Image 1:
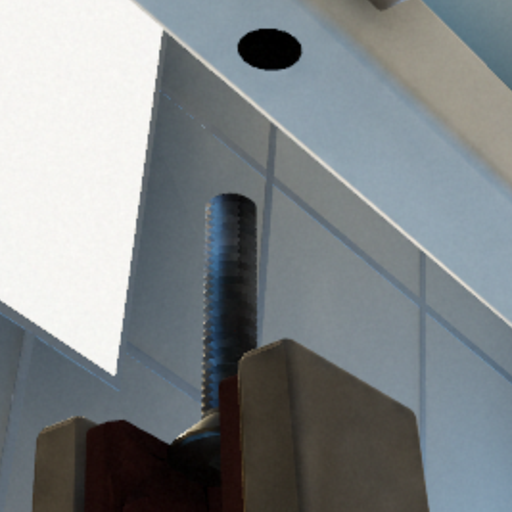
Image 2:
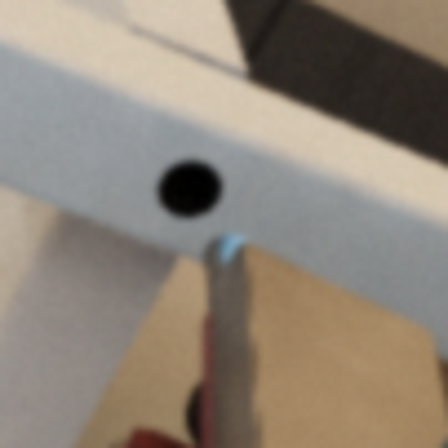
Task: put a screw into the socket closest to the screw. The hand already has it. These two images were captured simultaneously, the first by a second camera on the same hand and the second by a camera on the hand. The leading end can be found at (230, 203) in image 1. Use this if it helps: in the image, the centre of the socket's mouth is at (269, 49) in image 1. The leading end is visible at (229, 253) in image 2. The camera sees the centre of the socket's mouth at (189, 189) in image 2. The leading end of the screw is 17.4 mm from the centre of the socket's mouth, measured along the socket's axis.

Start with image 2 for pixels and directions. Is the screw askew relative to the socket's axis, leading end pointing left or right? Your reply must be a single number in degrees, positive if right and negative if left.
5
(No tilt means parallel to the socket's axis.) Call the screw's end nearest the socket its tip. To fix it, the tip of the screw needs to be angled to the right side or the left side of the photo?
It needs to be angled to the left side.
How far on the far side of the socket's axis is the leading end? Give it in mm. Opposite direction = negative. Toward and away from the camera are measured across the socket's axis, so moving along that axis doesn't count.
-2.3
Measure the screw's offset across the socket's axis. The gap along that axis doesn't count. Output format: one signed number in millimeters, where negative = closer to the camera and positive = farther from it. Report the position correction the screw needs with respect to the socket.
2.3
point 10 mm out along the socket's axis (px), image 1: (262, 129)
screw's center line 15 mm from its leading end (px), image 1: (230, 346)
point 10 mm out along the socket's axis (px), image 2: (203, 239)
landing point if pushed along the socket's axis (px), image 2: (204, 164)
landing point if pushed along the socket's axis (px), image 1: (245, 60)
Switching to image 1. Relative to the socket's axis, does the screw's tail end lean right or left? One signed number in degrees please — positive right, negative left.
4
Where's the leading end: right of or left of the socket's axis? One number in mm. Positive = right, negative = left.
-2.3
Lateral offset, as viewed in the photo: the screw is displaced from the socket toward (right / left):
Left
